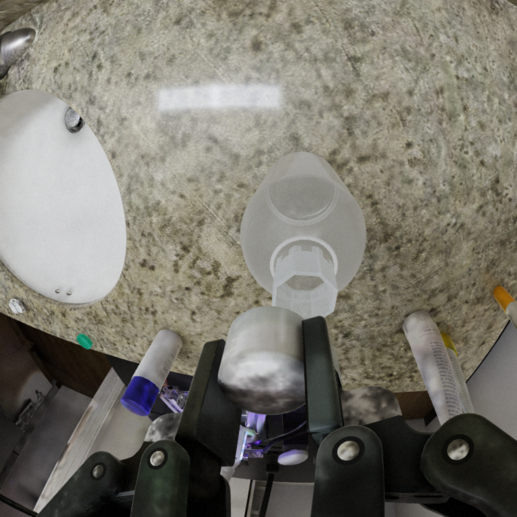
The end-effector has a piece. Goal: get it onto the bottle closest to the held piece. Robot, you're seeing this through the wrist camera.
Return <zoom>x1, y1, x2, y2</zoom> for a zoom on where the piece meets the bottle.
<zoom>130, 230, 360, 460</zoom>
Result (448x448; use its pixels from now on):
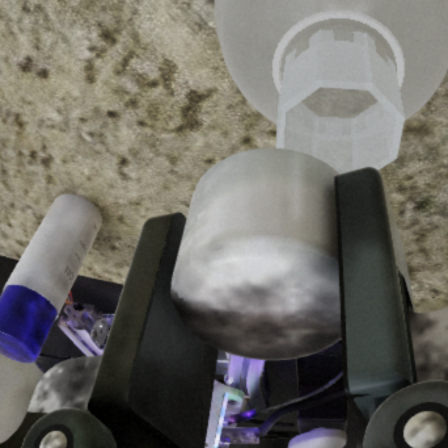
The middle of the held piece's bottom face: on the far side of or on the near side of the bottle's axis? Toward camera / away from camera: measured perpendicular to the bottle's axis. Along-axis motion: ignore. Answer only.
Far side
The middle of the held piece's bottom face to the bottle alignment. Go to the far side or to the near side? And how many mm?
Near side, 11.6 mm
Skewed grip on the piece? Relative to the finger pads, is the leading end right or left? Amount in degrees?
0°
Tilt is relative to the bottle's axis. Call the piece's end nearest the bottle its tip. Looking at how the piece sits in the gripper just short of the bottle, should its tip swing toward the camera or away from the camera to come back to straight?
Its tip should swing 4° toward the camera.
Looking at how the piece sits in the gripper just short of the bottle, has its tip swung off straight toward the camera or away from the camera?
Its tip has swung 4° away from the camera.
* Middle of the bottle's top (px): [339, 135]
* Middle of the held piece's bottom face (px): [272, 214]
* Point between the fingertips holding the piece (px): [275, 234]
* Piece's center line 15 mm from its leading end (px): [268, 279]
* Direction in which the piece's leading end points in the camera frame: [0.07, -0.43, 0.90]
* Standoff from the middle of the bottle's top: 8.6 mm
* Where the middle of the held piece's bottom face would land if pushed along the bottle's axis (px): [277, 181]
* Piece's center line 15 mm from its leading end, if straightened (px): [263, 283]
